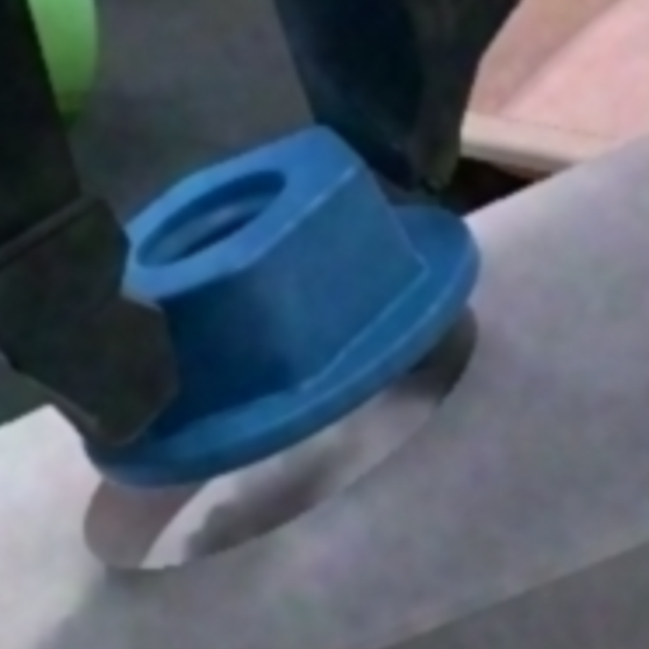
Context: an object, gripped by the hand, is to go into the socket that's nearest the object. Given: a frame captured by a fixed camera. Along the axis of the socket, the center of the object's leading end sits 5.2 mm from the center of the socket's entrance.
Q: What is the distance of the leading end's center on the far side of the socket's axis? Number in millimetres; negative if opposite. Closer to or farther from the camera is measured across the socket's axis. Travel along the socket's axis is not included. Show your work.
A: Leading end at (286, 352), socket at (278, 420)
Gap along the axis ≈ 5.2 mm
Pushed straight in, it lands at (318, 407)
Its miss has a component of 9.7 px nearer to the camera
Scale that way ≈ 4.74 px/mm
Offset = 9.7 / 4.74 = 2.0 mm
Answer: -2.0
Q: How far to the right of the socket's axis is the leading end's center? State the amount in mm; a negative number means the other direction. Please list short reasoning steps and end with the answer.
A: Leading end at (286, 352), socket at (278, 420)
Gap along the axis ≈ 5.2 mm
Pushed straight in, it lands at (318, 407)
Its miss has a component of 41.3 px to the right
Scale that way ≈ 12.79 px/mm
Offset = 41.3 / 12.79 = 3.2 mm
Answer: 3.2
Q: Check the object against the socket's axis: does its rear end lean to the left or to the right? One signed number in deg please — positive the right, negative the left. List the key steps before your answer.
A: Leading end at (286, 352)
10 mm back along its center line: (225, 245)
If it were straight, that would be at (224, 245)
The difference has a component of 0.9 px to the right
At about 13.03 px/mm, that's 0.9 / 13.03 = 0.1 mm
Its rear end leans asin(0.1 / 10) = 1° that way, so its leading end points to the left
Answer: 1
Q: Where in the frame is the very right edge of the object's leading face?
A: (474, 240)
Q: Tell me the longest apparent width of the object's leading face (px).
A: 444
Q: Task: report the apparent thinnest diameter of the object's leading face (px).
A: 161
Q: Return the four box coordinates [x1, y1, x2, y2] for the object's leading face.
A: [93, 227, 482, 494]
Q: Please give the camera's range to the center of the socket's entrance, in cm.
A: 17.8 cm
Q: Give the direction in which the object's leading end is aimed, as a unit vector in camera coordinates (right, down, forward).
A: [0.47, 0.86, 0.18]
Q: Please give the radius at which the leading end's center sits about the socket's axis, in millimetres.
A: 3.8
